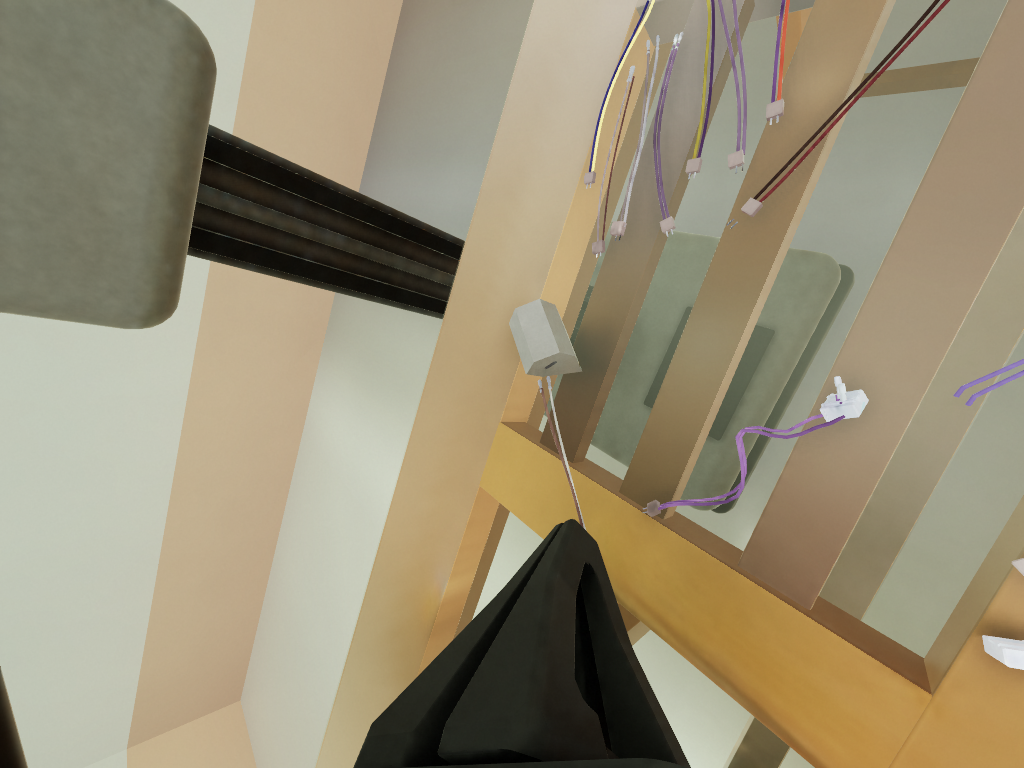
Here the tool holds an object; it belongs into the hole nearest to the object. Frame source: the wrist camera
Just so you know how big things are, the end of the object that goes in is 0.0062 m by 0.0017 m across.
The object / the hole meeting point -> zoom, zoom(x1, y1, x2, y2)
zoom(500, 320, 600, 420)
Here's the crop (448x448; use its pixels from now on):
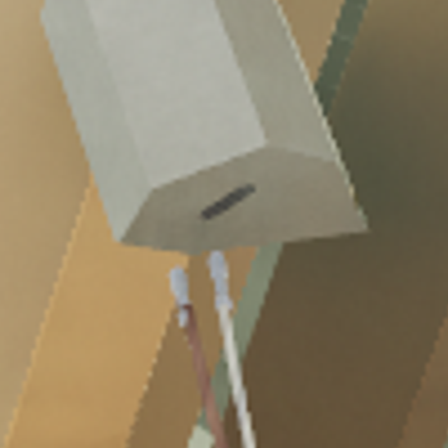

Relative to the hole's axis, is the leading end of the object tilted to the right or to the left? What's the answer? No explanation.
Right

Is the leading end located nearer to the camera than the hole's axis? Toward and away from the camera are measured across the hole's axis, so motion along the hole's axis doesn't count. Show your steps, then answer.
Leading end at (195, 260), hole at (225, 203)
Gap along the axis ≈ 3.7 mm
Pushed straight in, it lands at (184, 230)
Its miss has a component of 11.7 px further from the camera
Scale that way ≈ 3.49 px/mm
Offset = 11.7 / 3.49 = 3.4 mm
So: No

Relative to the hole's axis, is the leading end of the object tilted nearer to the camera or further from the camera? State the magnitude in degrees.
19° further
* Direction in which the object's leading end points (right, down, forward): [-0.13, -0.76, 0.63]
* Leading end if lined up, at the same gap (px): (237, 234)
